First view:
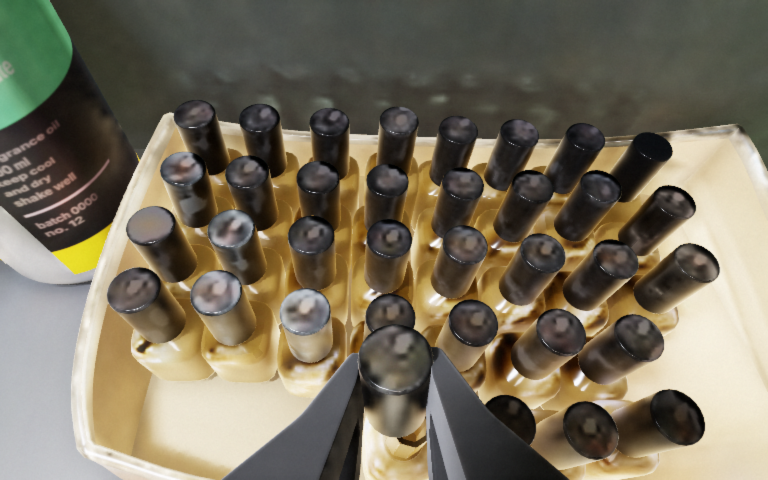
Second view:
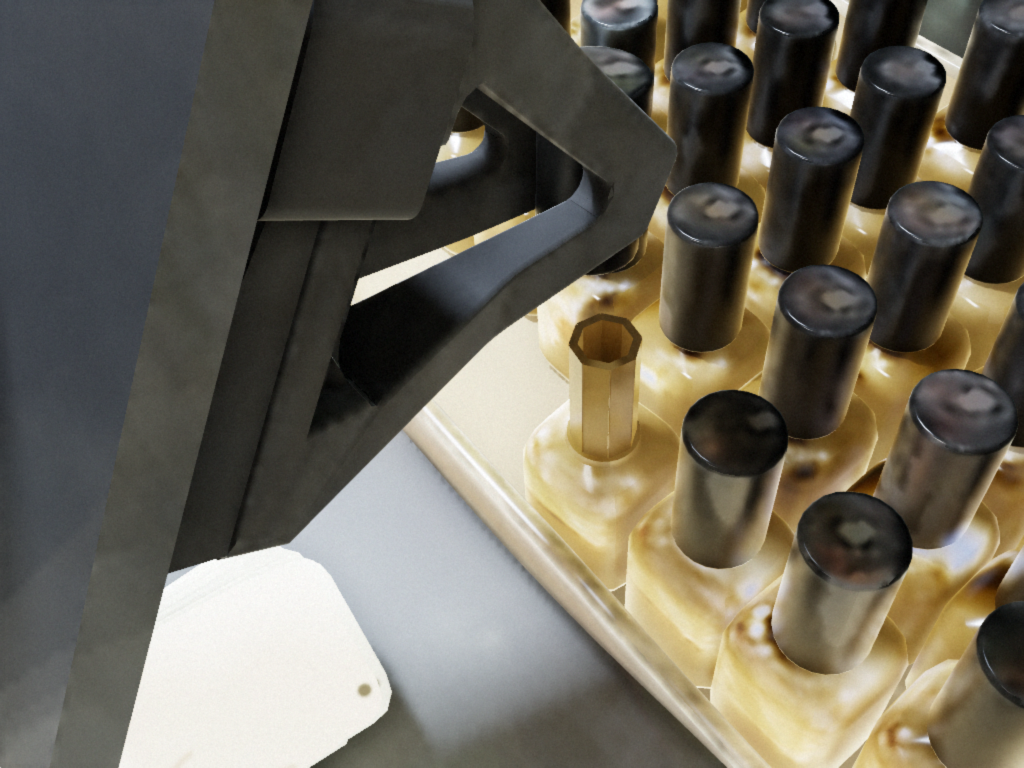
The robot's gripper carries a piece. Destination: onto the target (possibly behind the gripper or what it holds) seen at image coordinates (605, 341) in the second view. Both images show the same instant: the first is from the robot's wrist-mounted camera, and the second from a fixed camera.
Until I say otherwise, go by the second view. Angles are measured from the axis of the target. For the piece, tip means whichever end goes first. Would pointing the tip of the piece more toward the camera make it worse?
Yes
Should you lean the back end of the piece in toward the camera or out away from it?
toward
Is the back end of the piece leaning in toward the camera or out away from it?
away
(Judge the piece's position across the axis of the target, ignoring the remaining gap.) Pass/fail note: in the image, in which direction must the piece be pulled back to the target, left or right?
Right
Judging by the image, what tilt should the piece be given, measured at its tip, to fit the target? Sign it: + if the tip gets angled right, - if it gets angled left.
2°
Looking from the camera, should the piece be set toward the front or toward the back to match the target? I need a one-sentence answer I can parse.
It should be set toward the front.
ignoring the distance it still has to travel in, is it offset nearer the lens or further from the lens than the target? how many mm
further from the lens, 5.4 mm
